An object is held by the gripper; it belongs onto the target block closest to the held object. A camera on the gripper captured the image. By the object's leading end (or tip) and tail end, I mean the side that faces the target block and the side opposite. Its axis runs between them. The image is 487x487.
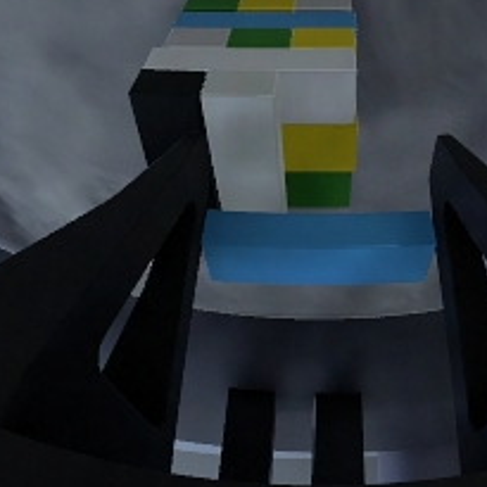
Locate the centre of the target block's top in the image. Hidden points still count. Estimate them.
(320, 150)
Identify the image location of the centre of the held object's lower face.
(318, 233)
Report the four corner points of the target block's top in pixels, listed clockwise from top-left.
(280, 126), (359, 125), (357, 172), (284, 173)
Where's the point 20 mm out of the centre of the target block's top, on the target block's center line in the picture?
(319, 210)
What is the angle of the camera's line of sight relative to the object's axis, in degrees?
53 degrees
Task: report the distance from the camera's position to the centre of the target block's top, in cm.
13.1 cm
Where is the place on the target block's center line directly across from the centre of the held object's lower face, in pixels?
(319, 212)
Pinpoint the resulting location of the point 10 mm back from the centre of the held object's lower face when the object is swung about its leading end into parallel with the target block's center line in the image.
(318, 267)
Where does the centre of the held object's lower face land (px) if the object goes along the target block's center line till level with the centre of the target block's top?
(319, 172)
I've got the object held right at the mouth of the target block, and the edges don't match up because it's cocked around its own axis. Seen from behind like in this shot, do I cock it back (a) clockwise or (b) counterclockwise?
b
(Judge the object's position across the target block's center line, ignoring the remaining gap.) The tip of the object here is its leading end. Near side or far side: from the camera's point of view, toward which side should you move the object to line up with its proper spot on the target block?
Near side
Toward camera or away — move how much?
8 mm toward the camera.
